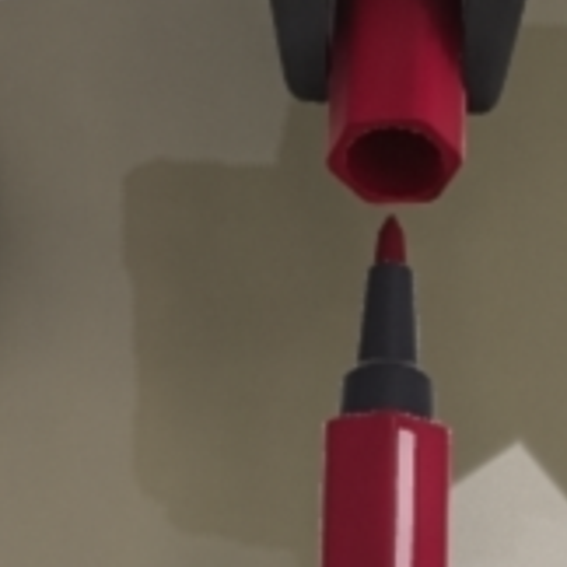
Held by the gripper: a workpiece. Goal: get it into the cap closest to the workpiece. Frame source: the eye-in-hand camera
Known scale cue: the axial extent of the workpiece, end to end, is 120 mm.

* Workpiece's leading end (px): (391, 214)
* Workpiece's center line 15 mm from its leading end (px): (387, 400)
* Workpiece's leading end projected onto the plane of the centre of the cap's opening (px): (395, 130)
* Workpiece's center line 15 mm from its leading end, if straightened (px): (384, 384)

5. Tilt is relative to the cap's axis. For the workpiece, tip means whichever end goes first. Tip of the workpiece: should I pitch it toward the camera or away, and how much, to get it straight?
Away, 11°

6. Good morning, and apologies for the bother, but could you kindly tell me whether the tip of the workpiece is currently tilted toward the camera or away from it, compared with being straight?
Toward

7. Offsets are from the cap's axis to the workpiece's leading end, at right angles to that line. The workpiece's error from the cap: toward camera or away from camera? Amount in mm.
Toward camera, 3.9 mm.

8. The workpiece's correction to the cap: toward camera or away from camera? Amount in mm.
Away from camera, 3.9 mm.
